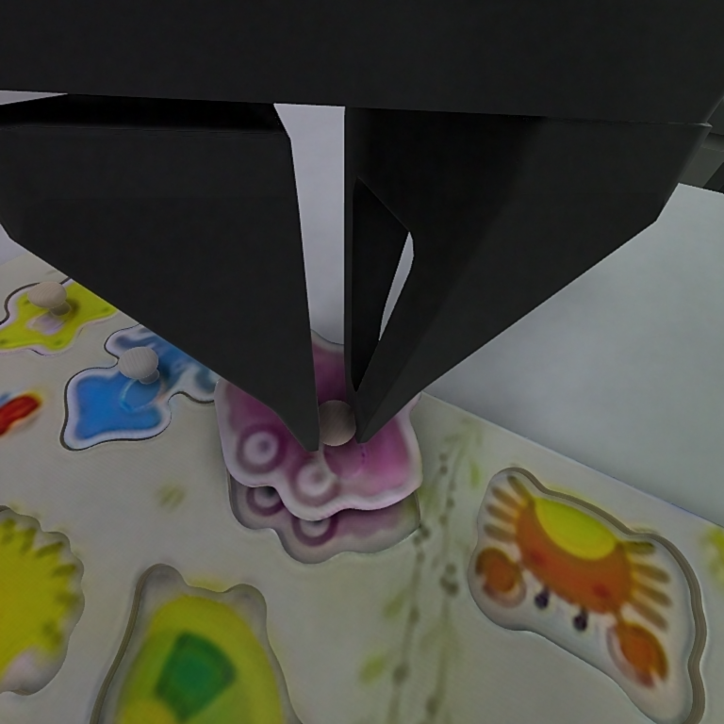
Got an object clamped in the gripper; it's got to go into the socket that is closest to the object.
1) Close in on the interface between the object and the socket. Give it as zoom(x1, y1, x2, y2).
zoom(150, 190, 540, 580)
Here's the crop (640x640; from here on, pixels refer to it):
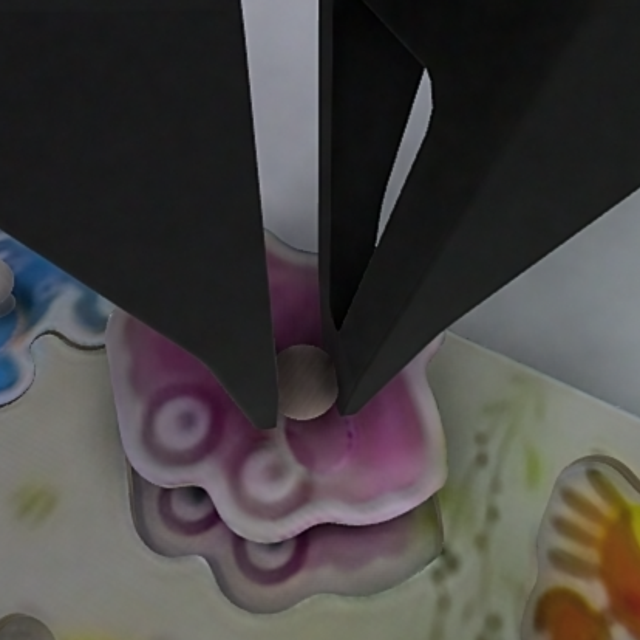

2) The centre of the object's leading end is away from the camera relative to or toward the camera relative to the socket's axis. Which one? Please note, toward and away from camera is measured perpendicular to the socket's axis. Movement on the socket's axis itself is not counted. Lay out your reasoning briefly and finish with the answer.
Leading end at x=285, y=380, socket at x=284, y=451
Gap along the axis ≈ 13.3 mm
Pushed straight in, it lands at x=287, y=412
Its miss has a component of 38.0 px away from the camera
Scale that way ≈ 4.76 px/mm
Offset = 38.0 / 4.76 = 8.0 mm
Answer: Away

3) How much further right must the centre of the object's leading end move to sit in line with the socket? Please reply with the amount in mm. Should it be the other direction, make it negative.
-1.5

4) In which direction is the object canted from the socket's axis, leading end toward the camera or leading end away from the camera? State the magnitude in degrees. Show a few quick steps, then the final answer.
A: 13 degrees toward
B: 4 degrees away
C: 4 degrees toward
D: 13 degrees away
If it were straight, the object would be seen about 28° from end-on
It's seen about 15° from end-on
Its rear end leans 28 - 15 = 13° toward the camera, so its leading end points away from the camera
Answer: D

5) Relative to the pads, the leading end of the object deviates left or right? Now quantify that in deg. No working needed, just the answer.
1 degree right
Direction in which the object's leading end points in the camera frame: [-0.12, 0.41, 0.90]
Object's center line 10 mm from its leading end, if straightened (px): x=282, y=352
